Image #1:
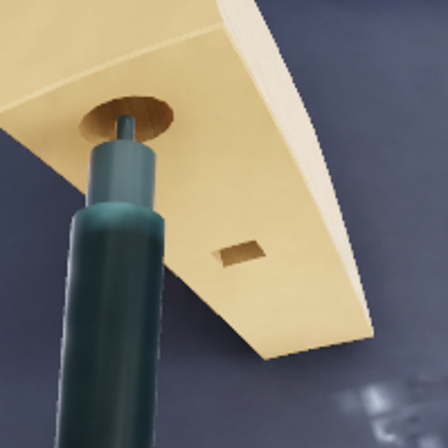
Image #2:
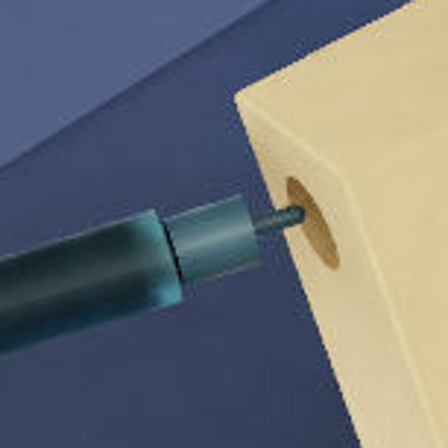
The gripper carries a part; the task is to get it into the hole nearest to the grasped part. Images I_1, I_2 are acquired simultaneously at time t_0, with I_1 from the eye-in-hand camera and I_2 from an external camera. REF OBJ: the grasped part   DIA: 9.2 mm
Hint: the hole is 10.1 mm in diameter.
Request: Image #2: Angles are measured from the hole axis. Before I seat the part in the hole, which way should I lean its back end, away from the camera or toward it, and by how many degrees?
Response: Toward the camera, by 9.4 degrees.

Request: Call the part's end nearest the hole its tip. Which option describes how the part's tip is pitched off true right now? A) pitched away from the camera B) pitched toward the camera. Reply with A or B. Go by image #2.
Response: B

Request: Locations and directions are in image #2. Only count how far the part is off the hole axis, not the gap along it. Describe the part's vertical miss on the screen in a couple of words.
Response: Too far up

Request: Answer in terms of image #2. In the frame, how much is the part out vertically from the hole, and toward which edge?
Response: 1.3 mm, toward the top edge

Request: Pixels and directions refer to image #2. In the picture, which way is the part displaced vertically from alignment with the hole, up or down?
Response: Up

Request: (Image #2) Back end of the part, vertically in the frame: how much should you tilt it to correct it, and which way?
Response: 10.1°, down

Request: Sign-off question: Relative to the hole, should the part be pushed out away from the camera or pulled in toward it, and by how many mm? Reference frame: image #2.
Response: Out away from the camera, 1.4 mm
